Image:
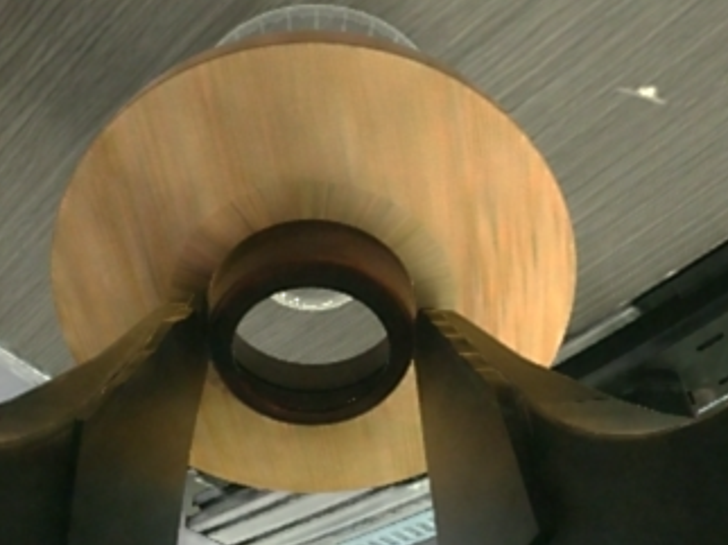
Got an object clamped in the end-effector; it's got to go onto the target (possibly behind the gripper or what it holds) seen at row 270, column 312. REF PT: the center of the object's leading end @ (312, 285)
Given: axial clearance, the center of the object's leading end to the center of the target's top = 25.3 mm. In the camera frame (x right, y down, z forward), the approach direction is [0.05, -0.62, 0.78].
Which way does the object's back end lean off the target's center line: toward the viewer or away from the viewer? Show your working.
Leading end at (312, 285)
20 mm back along its center line: (311, 334)
If it were straight, that would be at (310, 348)
The difference has a component of 13.0 px toward the viewer
At about 3.07 px/mm, that's 13.0 / 3.07 = 4.2 mm
Its back end leans asin(4.2 / 20) = 12° that way, so its leading end points away from the viewer
So: Toward
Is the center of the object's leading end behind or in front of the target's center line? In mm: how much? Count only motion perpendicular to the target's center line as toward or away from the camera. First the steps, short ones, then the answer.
Leading end at (312, 285), target at (312, 270)
Gap along the axis ≈ 25.3 mm
Pushed straight on, it lands at (314, 218)
Its miss has a component of 52.2 px toward the viewer
Scale that way ≈ 2.77 px/mm
Offset = 52.2 / 2.77 = 18.8 mm
So: 18.8 mm in front
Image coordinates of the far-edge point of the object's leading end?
(306, 462)
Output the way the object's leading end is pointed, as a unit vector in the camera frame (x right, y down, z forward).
[0.05, -0.44, 0.90]
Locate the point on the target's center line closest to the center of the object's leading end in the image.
(309, 337)
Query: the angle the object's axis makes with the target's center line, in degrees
12
